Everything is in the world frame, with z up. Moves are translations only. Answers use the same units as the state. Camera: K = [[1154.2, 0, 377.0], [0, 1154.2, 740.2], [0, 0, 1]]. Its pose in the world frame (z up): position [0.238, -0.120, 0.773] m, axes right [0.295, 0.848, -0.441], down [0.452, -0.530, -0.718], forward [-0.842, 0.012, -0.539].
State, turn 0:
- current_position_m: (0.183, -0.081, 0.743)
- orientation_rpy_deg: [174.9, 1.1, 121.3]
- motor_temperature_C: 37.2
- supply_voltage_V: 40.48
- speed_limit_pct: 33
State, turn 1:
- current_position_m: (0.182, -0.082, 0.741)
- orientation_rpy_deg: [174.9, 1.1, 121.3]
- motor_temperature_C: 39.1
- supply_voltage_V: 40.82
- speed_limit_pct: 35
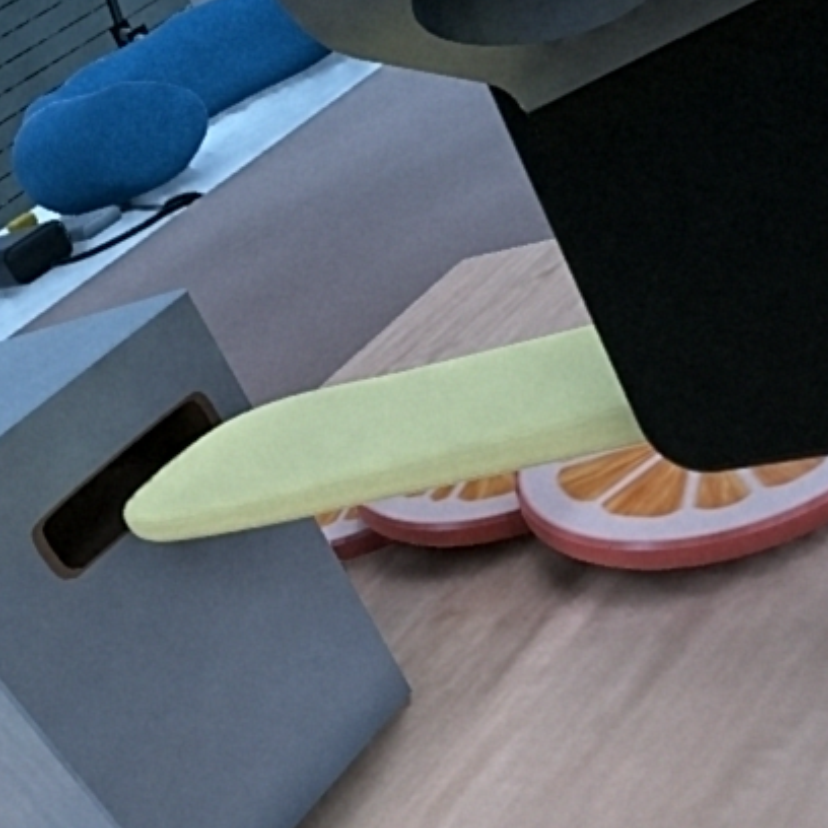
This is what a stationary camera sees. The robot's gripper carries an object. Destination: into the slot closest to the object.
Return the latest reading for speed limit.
35%
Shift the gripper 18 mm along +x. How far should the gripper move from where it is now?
(0.018, 0.000, 0.000)
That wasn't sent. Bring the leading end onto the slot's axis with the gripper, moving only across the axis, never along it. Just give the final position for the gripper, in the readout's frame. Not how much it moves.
(0.182, -0.082, 0.741)
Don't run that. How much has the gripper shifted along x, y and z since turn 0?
(-0.001, -0.001, -0.002)
